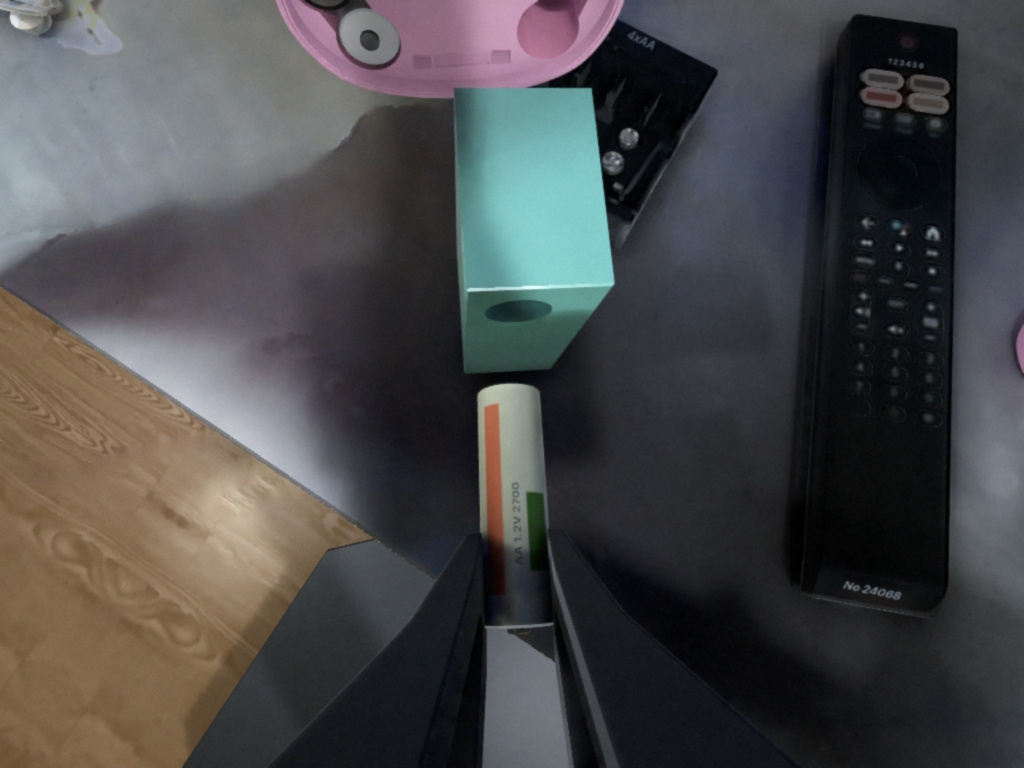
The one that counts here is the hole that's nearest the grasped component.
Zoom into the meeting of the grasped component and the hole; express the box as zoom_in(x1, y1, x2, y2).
zoom_in(120, 150, 670, 700)
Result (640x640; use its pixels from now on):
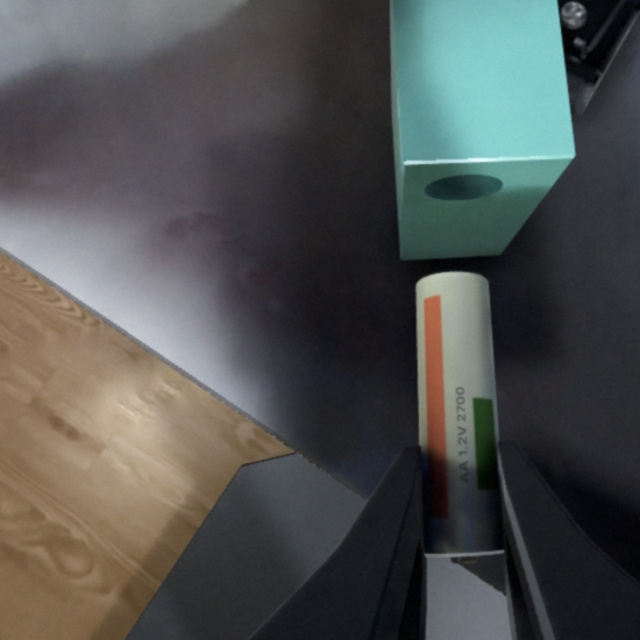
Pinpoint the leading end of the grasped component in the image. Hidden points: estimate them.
(452, 281)
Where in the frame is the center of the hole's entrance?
(463, 188)
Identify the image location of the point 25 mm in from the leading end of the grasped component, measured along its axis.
(457, 410)
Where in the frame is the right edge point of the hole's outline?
(503, 185)
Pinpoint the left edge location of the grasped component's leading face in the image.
(416, 283)
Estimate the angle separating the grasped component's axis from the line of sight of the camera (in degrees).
69.0 degrees
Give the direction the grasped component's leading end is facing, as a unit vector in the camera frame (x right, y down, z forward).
[-0.04, -0.93, 0.37]
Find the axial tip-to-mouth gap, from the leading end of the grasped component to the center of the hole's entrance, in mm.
22.9 mm
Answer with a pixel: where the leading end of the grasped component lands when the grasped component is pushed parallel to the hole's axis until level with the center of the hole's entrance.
(443, 170)
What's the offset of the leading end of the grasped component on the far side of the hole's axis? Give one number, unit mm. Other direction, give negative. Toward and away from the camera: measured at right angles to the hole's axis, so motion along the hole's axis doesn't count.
-12.3
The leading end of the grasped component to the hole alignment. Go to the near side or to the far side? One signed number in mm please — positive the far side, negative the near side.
12.3
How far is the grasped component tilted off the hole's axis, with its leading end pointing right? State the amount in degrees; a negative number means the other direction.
1.5
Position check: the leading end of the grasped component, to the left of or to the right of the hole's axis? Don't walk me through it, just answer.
Left
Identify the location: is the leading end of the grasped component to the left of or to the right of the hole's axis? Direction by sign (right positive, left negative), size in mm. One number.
-3.9
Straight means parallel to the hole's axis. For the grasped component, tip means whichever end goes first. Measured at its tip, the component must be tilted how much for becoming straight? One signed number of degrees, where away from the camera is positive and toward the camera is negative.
-11.3°
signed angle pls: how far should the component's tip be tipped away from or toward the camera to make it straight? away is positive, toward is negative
-11.3°
